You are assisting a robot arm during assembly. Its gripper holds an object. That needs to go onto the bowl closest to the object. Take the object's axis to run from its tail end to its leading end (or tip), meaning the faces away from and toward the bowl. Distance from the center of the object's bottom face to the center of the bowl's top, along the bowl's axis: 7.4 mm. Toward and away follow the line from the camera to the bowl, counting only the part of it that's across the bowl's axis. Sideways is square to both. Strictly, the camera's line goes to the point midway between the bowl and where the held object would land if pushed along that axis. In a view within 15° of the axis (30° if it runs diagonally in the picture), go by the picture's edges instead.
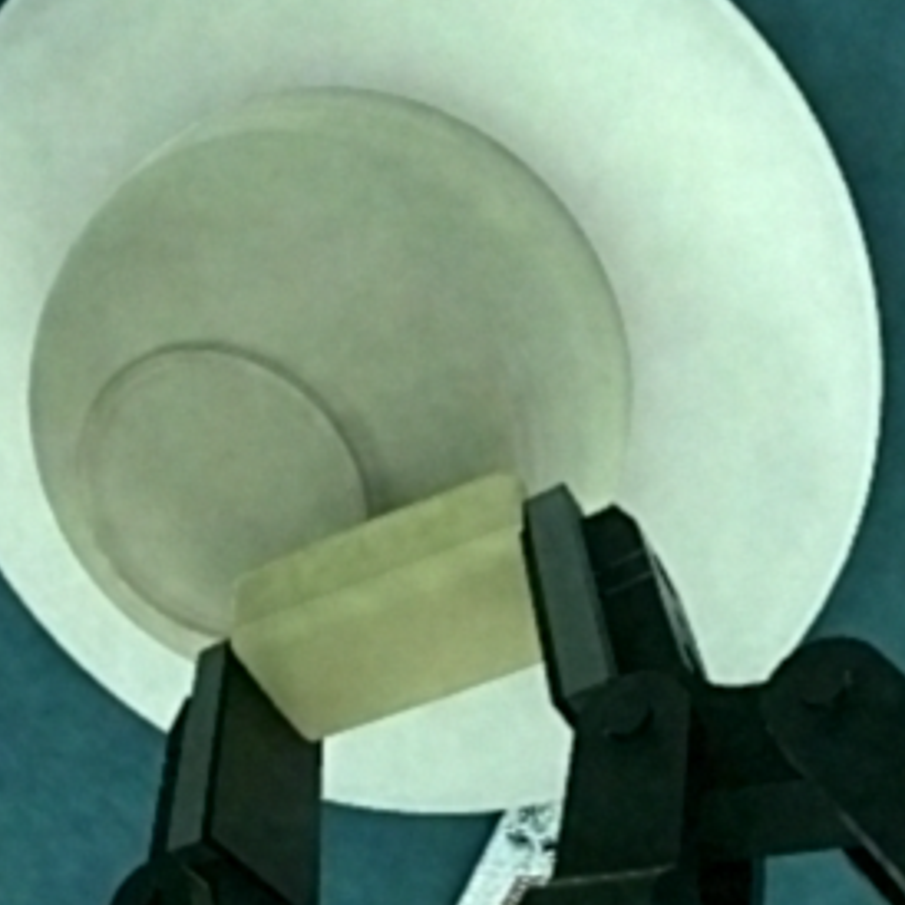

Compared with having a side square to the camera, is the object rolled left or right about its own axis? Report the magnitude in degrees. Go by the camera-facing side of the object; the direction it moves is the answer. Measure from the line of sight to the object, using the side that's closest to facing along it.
Left, 21 deg
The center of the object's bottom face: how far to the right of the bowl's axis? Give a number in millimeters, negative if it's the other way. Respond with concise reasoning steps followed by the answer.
Leading end at (401, 573), bowl at (216, 503)
Gap along the axis ≈ 7.4 mm
Pushed straight on, it lands at (415, 549)
Its miss has a component of 184.4 px right
Scale that way ≈ 6.74 px/mm
Offset = 184.4 / 6.74 = 27.4 mm
=> 27.4
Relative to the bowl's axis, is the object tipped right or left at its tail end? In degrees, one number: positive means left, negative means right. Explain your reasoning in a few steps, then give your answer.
Leading end at (401, 573)
10 mm back along its center line: (406, 624)
If it were straight, that would be at (380, 608)
The difference has a component of 31.1 px right
At about 7.51 px/mm, that's 31.1 / 7.51 = 4.1 mm
Its tail end leans asin(4.1 / 10) = 24° that way, so its leading end points left
=> -24
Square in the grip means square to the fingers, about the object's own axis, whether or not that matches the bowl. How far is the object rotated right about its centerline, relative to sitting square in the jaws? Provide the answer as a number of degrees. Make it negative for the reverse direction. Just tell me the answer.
6
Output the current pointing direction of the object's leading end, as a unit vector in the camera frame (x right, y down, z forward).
[-0.13, -0.56, 0.82]
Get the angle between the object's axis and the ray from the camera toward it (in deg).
44 deg
